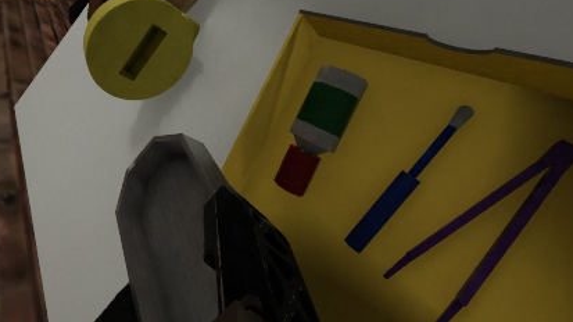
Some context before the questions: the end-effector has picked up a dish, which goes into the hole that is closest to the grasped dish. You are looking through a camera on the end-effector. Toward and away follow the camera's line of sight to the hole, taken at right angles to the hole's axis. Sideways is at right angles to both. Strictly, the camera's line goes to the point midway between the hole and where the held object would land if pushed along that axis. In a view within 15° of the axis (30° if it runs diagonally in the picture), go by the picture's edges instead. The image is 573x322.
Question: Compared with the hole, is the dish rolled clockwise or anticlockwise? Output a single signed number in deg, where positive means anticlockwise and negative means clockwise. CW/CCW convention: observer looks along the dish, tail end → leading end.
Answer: -1.9
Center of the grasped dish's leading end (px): x=151, y=157
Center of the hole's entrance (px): x=143, y=53
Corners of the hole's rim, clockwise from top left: x=153, y=23, x=167, y=33, x=133, y=81, x=118, y=73
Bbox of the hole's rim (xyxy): [118, 23, 167, 81]
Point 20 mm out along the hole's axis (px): x=148, y=61
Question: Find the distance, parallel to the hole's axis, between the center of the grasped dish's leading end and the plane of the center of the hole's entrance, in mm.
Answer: Can't tell exactly at this size: probably 123 to 156 mm. A closer look would settle it.
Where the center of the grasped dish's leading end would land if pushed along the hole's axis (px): x=110, y=59
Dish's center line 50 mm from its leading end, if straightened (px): x=180, y=229
